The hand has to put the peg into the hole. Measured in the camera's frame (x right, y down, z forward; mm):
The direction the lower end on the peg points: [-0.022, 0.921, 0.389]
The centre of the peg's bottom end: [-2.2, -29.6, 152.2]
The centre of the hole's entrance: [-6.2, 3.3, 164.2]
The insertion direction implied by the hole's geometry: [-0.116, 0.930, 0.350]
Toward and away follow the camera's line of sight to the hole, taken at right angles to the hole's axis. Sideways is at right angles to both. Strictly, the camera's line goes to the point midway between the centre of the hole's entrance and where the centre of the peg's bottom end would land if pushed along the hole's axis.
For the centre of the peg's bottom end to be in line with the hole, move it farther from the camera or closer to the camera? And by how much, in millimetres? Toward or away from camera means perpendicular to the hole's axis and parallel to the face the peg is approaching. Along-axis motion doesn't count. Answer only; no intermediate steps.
Closer, 0.4 mm

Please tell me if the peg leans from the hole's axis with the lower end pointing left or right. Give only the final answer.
Right

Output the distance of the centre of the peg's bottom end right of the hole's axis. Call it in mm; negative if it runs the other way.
-0.1

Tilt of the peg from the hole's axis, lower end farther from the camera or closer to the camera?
Farther
